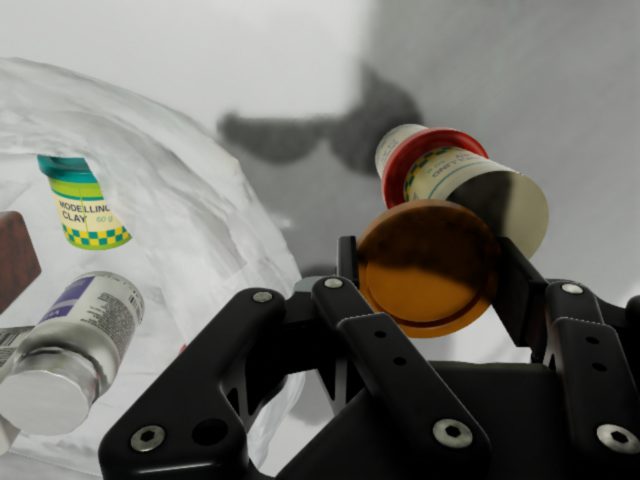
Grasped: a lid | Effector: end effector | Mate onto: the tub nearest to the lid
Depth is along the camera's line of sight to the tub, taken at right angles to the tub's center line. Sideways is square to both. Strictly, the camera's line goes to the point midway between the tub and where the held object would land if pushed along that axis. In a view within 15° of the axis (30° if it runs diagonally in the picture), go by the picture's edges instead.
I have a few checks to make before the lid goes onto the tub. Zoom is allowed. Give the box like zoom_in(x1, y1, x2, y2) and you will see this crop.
zoom_in(250, 90, 640, 480)
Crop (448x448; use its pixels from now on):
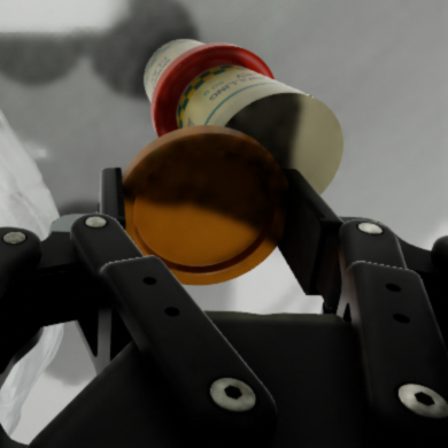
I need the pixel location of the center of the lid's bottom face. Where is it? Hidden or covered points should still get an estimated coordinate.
(199, 204)
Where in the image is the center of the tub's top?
(276, 159)
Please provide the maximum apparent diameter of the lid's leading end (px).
170
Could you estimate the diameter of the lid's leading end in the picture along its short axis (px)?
146
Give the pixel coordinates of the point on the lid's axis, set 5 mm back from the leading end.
(202, 211)
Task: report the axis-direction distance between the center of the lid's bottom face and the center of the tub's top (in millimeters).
6.5
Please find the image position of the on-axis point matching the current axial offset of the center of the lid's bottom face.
(285, 167)
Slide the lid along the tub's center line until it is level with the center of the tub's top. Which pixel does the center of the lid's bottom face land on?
(193, 194)
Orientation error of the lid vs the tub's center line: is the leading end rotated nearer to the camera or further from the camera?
Further
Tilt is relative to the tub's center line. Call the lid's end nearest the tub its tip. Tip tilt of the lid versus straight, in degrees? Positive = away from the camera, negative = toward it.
+5°
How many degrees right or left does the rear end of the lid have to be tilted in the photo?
5° right.
